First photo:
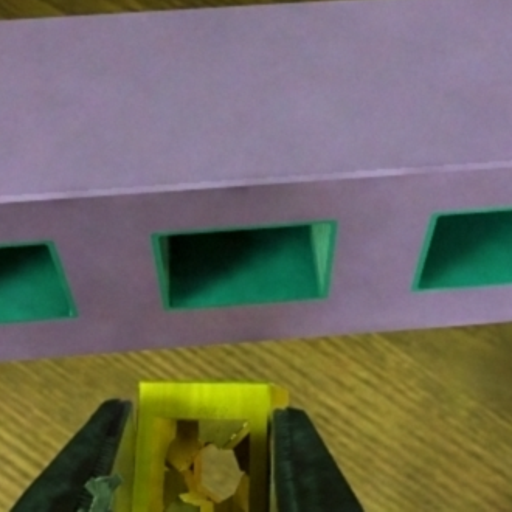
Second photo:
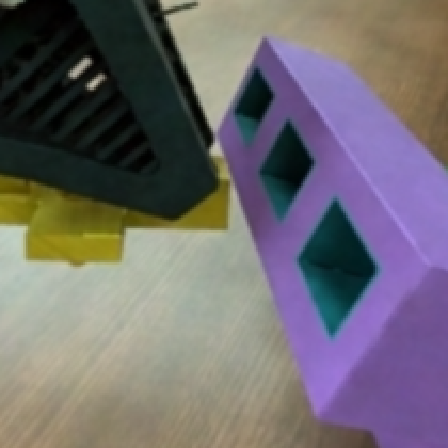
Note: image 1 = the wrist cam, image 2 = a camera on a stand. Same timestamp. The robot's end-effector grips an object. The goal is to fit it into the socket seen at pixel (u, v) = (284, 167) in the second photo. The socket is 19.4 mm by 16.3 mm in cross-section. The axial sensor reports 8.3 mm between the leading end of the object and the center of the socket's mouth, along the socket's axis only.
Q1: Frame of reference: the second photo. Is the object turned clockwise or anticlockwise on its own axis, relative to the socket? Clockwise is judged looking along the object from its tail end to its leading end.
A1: anticlockwise
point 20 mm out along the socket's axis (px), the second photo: (207, 144)
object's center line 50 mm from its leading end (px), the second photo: (22, 186)
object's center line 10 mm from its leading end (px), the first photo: (213, 470)
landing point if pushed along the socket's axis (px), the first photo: (213, 324)
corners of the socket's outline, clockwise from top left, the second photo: (288, 118), (314, 163), (280, 221), (259, 172)

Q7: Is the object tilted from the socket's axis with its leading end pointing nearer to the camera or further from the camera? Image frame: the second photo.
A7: nearer

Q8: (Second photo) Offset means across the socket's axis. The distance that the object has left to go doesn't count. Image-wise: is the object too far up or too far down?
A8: Too far down

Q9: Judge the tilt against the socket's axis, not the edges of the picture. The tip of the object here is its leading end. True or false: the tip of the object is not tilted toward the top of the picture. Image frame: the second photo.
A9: False

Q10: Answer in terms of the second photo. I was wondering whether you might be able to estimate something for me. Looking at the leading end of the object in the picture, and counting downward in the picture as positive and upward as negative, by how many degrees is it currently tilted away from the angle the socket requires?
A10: -15°
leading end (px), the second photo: (225, 191)
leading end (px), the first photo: (216, 384)
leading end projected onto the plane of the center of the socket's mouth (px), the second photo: (255, 200)
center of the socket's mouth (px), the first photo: (245, 268)

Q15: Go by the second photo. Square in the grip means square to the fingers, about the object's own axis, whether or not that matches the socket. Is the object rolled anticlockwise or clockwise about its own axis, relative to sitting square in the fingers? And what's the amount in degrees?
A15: anticlockwise, 12°
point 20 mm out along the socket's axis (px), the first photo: (260, 434)

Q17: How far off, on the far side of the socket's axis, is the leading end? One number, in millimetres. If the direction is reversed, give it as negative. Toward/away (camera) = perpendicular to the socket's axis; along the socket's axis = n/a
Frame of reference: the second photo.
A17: 10

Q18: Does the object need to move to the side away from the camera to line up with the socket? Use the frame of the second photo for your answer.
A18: No
